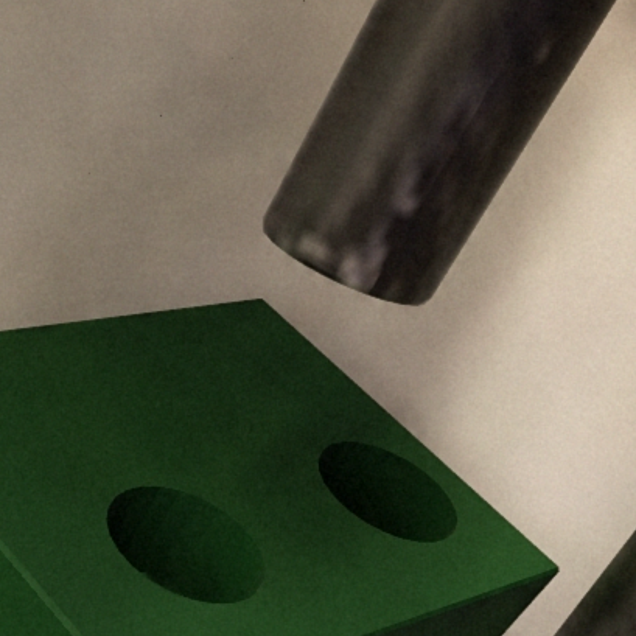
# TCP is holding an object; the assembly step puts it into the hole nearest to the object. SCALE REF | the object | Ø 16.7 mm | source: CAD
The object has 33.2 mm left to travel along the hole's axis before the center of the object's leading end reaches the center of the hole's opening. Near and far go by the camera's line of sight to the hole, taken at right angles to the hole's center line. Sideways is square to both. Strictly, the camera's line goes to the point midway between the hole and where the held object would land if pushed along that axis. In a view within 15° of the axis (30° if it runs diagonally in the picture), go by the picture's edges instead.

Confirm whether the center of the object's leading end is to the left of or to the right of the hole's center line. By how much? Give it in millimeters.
0.6 mm left
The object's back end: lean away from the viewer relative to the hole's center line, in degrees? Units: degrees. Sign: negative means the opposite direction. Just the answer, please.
11
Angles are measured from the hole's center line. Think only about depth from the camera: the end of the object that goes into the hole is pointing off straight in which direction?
Toward the camera
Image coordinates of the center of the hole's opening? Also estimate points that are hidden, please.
x=186, y=542
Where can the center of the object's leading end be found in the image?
x=341, y=266
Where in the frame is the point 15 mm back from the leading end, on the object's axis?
x=438, y=94
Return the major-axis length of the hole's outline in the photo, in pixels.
172
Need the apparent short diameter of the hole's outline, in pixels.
97
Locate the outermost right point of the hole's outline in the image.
x=262, y=584
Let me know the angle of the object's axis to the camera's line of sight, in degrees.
80
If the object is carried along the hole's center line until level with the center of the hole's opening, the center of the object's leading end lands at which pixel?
x=181, y=540
